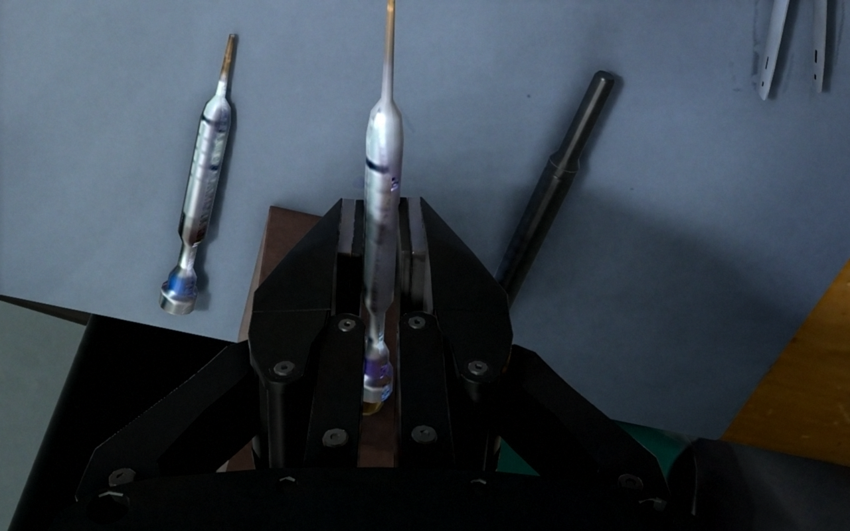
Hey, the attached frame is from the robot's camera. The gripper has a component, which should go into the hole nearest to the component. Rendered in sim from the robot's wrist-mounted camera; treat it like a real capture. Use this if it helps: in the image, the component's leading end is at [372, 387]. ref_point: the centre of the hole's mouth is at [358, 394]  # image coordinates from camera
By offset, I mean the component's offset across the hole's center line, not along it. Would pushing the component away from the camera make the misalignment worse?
Yes
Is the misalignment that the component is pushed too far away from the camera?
Yes
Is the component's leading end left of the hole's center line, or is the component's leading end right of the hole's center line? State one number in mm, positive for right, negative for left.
2.9
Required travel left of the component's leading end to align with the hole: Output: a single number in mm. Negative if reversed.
2.9
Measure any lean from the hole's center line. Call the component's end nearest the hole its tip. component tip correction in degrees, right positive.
-12
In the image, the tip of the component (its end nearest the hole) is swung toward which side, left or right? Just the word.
right
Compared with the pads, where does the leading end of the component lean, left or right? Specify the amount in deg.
0 degrees
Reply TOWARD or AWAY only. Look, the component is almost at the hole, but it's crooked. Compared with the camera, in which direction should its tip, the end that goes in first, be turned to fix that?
TOWARD
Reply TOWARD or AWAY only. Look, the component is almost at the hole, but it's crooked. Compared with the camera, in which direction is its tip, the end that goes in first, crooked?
AWAY
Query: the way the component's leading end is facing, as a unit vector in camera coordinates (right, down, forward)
[-0.07, 0.72, 0.69]
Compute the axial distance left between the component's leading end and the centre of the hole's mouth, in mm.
3.7 mm
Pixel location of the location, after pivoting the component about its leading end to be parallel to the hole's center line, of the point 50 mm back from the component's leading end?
[428, 241]
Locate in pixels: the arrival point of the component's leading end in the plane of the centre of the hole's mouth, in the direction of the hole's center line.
[369, 396]
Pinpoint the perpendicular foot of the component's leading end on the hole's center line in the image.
[361, 385]
